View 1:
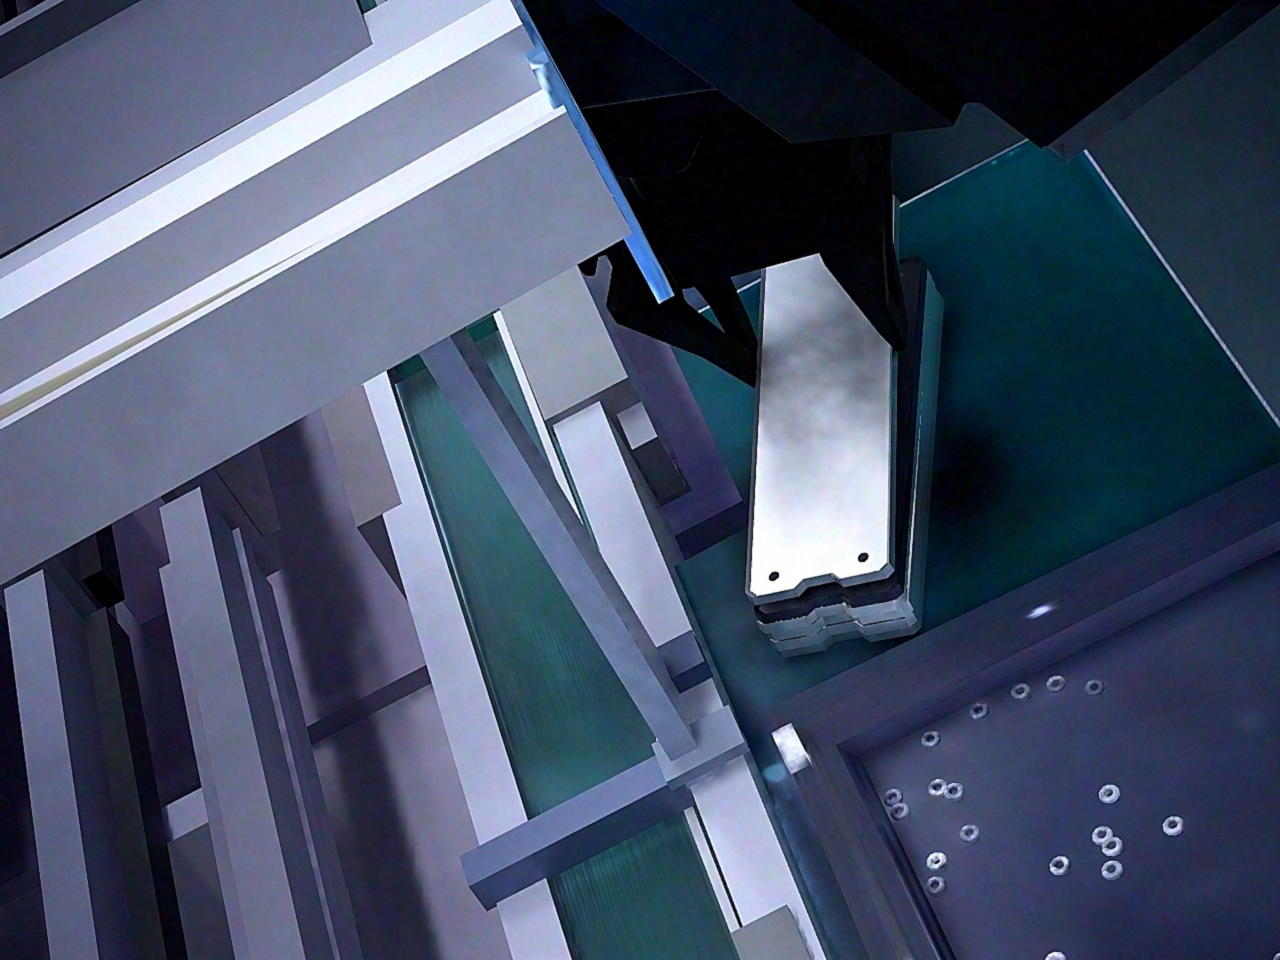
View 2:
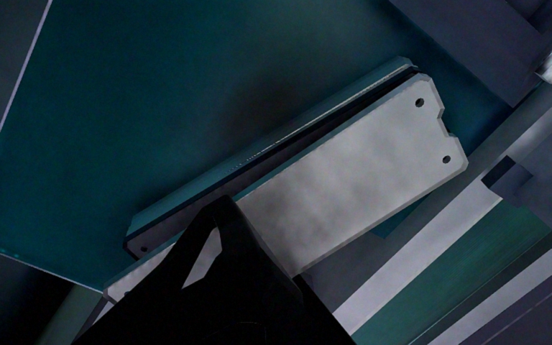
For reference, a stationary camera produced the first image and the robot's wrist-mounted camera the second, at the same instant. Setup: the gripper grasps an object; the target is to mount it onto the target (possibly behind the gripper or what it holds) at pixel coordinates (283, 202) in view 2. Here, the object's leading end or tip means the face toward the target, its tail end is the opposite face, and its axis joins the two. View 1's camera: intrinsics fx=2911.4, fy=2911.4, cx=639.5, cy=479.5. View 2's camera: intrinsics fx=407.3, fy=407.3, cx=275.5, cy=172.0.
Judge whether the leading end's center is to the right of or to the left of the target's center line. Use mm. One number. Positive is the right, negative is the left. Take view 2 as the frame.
-0.2
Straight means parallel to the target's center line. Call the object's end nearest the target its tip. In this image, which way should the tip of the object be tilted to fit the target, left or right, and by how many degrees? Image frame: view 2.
Right, 8 degrees
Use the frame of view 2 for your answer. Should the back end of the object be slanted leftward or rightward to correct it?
It should be slanted leftward.
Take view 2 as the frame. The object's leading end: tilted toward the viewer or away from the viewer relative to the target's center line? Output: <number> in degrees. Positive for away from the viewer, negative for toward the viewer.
2
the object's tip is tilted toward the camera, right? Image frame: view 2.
no
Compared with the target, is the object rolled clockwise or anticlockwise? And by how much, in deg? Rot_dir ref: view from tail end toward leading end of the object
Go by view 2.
0 deg
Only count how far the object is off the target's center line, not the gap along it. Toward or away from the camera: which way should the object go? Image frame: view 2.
Away from the camera
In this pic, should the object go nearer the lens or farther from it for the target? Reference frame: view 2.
Farther
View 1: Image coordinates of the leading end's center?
(827, 393)
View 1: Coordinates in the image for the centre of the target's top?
(843, 428)
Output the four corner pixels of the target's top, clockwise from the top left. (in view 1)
(792, 285), (925, 255), (900, 591), (752, 619)
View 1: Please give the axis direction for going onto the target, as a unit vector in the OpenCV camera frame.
[0.39, 0.67, 0.64]
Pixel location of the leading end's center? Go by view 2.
(285, 223)
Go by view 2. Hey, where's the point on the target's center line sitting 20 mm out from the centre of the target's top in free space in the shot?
(285, 227)
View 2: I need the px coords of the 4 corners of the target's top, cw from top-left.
(118, 243), (419, 64), (462, 157), (184, 302)
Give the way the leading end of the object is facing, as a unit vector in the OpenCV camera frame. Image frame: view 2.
[-0.18, -0.45, 0.87]
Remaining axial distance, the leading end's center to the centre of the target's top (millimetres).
17.9 mm
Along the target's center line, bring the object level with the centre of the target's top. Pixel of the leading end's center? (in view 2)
(282, 201)
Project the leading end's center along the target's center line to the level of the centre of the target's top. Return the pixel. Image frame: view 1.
(845, 428)
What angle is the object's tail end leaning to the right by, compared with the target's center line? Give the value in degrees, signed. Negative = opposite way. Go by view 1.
-5
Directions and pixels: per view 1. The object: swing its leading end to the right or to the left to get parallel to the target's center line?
Left
